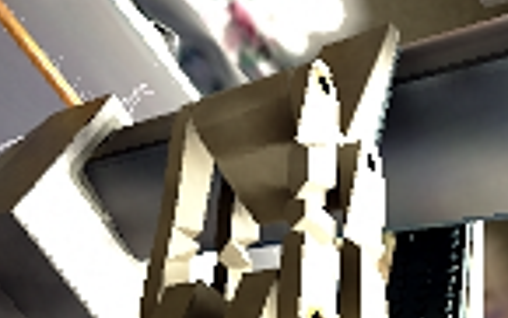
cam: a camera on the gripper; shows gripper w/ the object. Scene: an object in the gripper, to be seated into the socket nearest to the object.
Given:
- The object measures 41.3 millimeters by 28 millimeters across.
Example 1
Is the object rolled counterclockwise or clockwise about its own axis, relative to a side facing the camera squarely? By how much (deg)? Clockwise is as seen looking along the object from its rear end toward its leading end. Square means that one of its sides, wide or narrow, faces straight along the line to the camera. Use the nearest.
Counterclockwise, 26°
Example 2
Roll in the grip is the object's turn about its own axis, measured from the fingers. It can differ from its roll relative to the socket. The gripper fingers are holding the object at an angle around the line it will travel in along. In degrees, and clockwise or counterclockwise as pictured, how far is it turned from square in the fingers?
7 degrees, clockwise
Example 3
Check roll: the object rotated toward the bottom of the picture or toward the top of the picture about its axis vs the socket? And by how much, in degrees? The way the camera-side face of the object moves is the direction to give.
Up, 7°
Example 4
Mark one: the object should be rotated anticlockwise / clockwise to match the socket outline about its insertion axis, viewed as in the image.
anticlockwise
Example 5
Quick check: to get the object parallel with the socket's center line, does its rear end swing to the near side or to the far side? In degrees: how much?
Near side, 1°
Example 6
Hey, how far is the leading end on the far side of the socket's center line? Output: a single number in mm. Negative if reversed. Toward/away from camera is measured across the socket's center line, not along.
-2.4
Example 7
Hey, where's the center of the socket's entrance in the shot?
(128, 193)
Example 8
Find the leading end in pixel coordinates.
(126, 193)
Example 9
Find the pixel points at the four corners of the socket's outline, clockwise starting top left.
(115, 124), (176, 210), (141, 266), (74, 175)
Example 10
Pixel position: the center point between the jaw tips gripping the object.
(403, 118)
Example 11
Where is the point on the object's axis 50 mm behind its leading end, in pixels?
(239, 170)
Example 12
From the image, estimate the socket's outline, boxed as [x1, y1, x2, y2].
[74, 124, 176, 266]
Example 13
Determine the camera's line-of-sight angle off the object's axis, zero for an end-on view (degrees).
46°
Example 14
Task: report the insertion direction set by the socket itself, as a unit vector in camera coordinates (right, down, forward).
[-0.71, 0.28, 0.65]
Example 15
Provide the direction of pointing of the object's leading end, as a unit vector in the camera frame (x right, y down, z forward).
[-0.72, 0.28, 0.64]
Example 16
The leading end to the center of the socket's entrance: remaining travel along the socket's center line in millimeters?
1.6 mm
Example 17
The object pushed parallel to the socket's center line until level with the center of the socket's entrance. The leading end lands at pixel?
(123, 193)
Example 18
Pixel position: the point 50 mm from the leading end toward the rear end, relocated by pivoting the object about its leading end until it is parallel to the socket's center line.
(238, 169)
